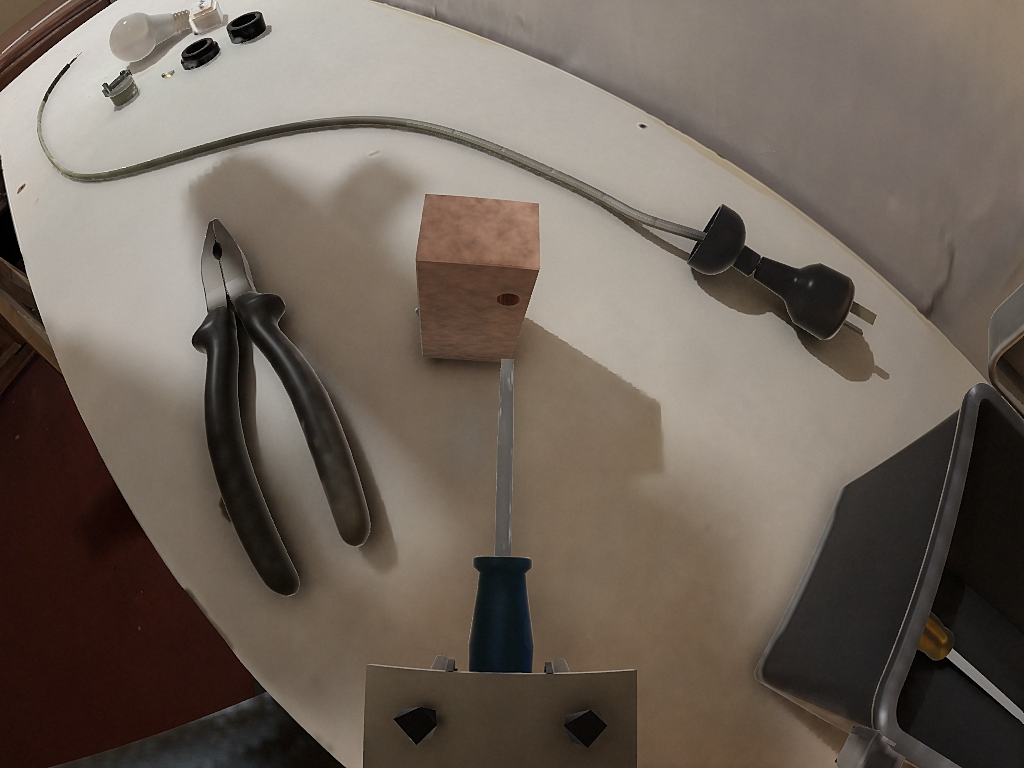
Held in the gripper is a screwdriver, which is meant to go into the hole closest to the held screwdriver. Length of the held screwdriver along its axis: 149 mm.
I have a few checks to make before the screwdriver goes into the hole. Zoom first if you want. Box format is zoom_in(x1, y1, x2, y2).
zoom_in(390, 230, 640, 480)
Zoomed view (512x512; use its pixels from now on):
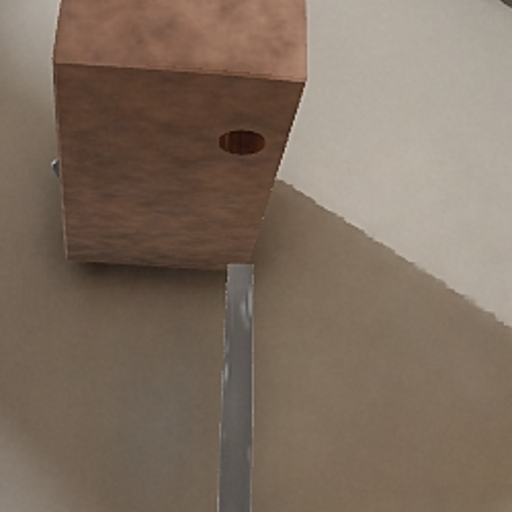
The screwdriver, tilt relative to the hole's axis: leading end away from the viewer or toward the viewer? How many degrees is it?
Toward, 1.2°
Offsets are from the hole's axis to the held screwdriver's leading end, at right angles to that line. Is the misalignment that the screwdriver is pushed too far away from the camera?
No
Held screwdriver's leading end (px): [240, 264]
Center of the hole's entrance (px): [242, 142]
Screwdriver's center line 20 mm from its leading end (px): [237, 379]
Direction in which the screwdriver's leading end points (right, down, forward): [0.02, -0.93, 0.36]
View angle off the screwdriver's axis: 66.3°
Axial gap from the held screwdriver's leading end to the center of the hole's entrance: 27.5 mm
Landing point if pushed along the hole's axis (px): [243, 125]
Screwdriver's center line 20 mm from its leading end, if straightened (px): [238, 378]
